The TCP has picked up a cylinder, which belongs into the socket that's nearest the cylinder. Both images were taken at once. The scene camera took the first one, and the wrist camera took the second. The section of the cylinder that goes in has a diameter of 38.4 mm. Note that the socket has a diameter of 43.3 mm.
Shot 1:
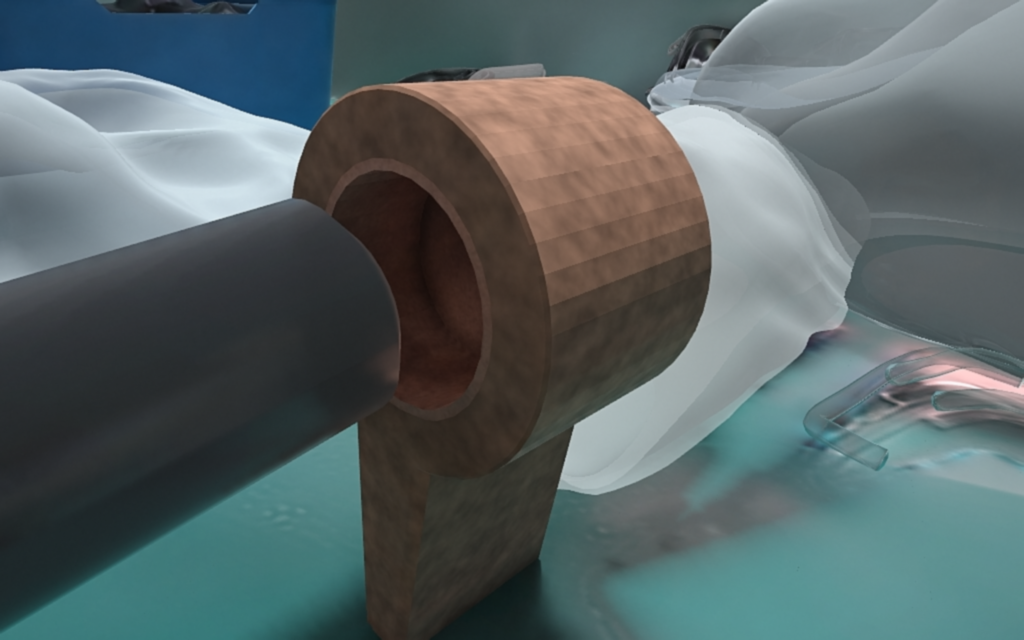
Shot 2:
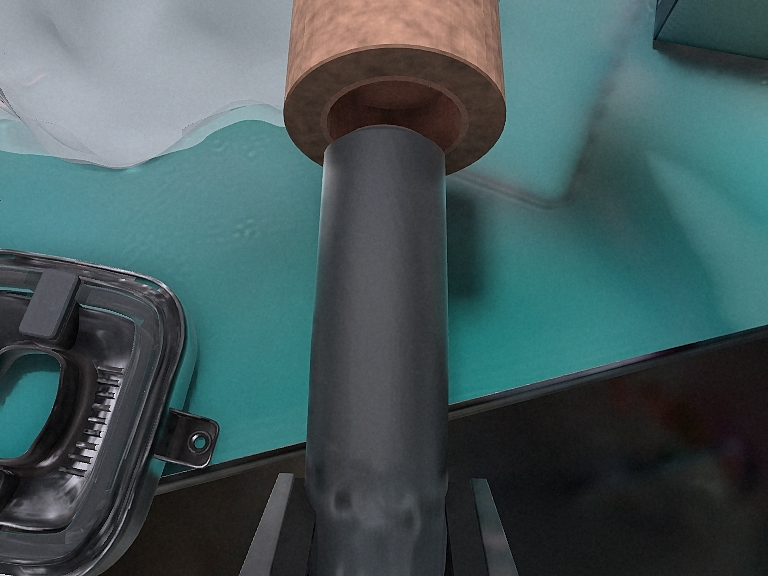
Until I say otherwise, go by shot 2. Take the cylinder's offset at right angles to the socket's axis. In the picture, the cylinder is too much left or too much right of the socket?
Too much left
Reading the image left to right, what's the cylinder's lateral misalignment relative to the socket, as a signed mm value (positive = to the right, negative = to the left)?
-2.9 mm
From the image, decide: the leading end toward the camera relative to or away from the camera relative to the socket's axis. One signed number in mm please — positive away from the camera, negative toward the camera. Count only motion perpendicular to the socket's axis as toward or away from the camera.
-0.4
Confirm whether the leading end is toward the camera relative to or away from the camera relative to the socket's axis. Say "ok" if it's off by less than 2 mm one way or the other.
ok
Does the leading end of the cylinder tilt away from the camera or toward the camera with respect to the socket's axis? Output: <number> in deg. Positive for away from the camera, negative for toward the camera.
-8
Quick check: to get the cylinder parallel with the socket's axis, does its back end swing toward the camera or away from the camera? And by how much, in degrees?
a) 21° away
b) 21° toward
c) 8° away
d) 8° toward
d
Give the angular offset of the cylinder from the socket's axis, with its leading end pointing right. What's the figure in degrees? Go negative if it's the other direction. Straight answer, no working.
1
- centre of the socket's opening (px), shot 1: (396,294)
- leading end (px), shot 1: (352,297)
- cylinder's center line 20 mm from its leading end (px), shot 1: (246,343)
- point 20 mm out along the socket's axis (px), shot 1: (296,324)
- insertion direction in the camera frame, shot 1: [0.68, -0.26, 0.68]
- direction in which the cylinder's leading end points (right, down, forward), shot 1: [0.69, -0.38, 0.62]
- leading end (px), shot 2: (385,145)
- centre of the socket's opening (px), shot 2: (394,126)
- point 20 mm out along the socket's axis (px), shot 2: (393,180)
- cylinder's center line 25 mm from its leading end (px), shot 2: (383,219)
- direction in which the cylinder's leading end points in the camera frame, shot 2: [0.03, -0.97, 0.24]
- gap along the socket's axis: 7.2 mm
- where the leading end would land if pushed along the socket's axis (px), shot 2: (385,125)
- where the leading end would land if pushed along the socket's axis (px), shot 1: (386,288)
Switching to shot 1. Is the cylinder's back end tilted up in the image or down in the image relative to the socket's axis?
down
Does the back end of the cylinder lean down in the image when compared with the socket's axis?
yes
